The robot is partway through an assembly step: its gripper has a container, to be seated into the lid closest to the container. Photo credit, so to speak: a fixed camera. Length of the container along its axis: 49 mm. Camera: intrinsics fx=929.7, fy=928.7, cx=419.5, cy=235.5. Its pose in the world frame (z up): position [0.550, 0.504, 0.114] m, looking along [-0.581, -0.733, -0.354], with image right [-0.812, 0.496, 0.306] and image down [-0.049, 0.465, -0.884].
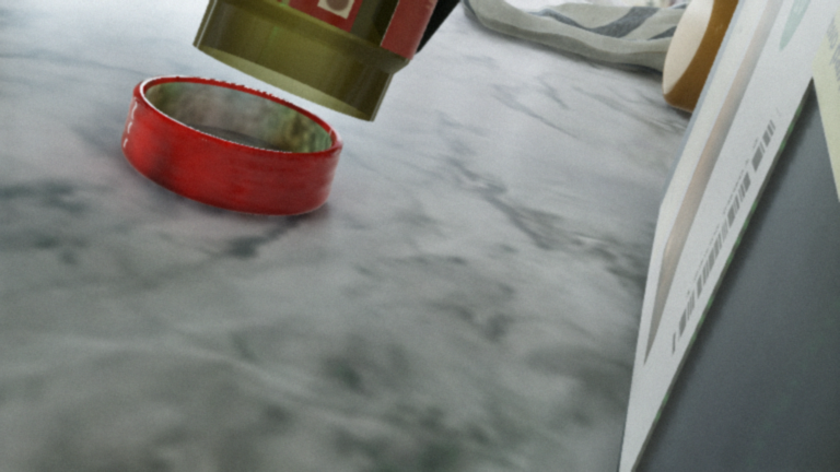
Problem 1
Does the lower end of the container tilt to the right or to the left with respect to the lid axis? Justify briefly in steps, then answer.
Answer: Lower end at (285, 83)
10 mm back along its center line: (303, 38)
If it were straight, that would be at (297, 37)
The difference has a component of 6.0 px to the right
At about 4.95 px/mm, that's 6.0 / 4.95 = 1.2 mm
Its back end leans asin(1.2 / 10) = 7° that way, so its lower end points to the left
Answer: Left

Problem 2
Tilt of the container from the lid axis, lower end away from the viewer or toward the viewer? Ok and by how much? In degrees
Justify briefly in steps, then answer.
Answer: If it were straight, the container would be seen about 76° from end-on
It's seen about 86° from end-on
Its back end leans 86 - 76 = 10° away from the viewer, so its lower end points toward the viewer
Answer: 10° toward

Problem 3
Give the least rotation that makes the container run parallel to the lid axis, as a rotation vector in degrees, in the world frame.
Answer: [-6, 11, 0]

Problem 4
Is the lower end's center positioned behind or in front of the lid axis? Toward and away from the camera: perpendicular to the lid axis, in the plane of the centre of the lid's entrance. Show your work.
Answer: Lower end at (285, 83), lid at (242, 112)
Gap along the axis ≈ 7.8 mm
Pushed straight in, it lands at (275, 118)
Its miss has a component of 3.8 px away from the viewer
Scale that way ≈ 1.37 px/mm
Offset = 3.8 / 1.37 = 2.8 mm
Answer: Behind

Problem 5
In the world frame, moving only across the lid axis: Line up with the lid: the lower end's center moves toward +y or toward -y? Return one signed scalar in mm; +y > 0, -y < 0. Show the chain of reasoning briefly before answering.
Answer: Move to the right ≈ -6.9 mm, along [-0.90, 0.44, 0.00]
Move away from the viewer ≈ -2.8 mm, along [-0.44, -0.90, 0.00]
y: -6.9 × 0.44 + -2.8 × -0.9 = -0.5 mm
Answer: -0.5

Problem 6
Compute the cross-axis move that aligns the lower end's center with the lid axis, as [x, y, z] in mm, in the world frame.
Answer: [7.4, -0.6, 0.0]
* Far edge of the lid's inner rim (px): (250, 88)
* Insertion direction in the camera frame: [-0.31, 0.88, 0.35]
